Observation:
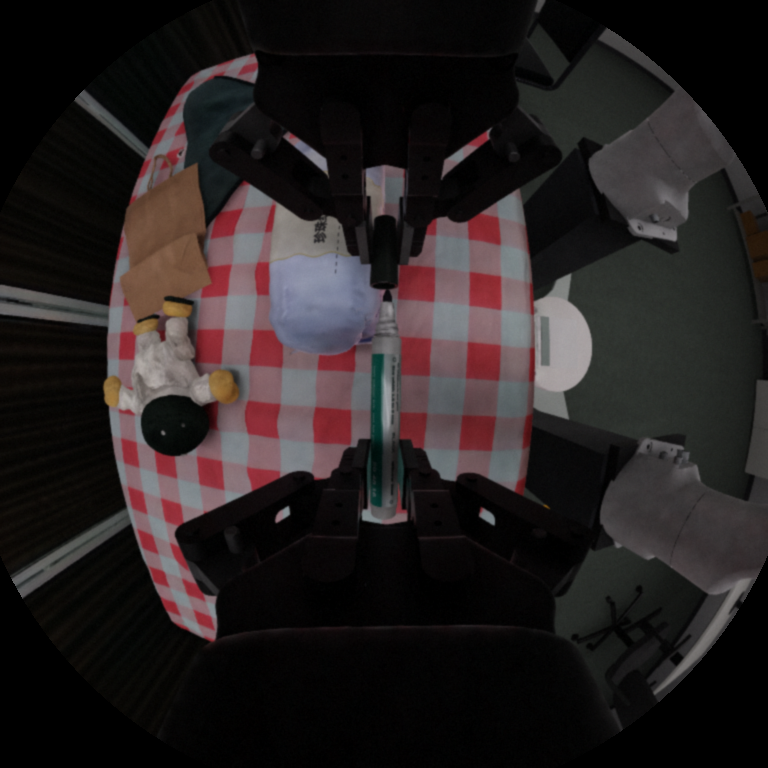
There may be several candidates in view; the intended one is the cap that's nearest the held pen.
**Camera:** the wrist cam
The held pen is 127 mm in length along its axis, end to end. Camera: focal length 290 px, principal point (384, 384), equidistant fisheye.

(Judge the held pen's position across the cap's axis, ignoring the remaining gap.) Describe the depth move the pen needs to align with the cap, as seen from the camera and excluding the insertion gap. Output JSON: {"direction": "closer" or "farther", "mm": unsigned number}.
{"direction": "farther", "mm": 7}

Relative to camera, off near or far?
Near

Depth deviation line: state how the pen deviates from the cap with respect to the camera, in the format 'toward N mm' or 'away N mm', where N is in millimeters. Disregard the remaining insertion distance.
toward 7 mm

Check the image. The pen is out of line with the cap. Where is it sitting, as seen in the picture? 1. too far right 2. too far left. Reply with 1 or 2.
1

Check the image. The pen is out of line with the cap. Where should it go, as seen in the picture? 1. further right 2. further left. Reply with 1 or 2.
2

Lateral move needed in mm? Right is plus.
-2 mm
